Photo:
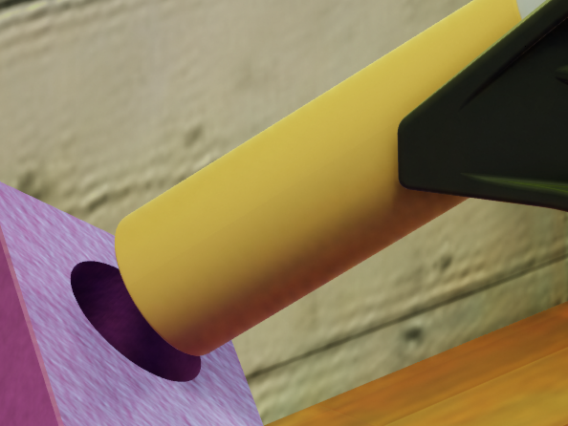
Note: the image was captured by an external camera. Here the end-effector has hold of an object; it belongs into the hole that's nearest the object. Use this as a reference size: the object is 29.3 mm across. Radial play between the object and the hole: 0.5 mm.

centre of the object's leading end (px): (164, 286)
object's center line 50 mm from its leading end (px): (380, 155)
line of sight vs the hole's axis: 65.5°
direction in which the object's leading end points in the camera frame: [-0.78, 0.47, 0.40]
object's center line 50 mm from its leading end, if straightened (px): (336, 95)
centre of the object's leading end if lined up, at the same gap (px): (168, 285)
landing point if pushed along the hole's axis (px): (132, 322)

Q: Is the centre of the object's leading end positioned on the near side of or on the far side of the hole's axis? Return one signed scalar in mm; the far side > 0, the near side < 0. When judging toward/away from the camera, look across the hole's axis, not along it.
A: -2

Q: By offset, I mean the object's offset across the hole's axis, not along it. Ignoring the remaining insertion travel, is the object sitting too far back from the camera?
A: No.

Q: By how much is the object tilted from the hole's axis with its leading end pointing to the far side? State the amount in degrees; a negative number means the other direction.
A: 3.5

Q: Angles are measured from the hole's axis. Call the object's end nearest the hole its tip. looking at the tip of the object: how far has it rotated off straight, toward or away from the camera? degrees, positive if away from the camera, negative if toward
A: +3.5°

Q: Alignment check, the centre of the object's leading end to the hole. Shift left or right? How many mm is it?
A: 0 mm

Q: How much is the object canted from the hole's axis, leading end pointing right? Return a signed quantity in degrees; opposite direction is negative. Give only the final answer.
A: -14.9

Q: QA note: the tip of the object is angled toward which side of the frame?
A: Left
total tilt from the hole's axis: 15.3°
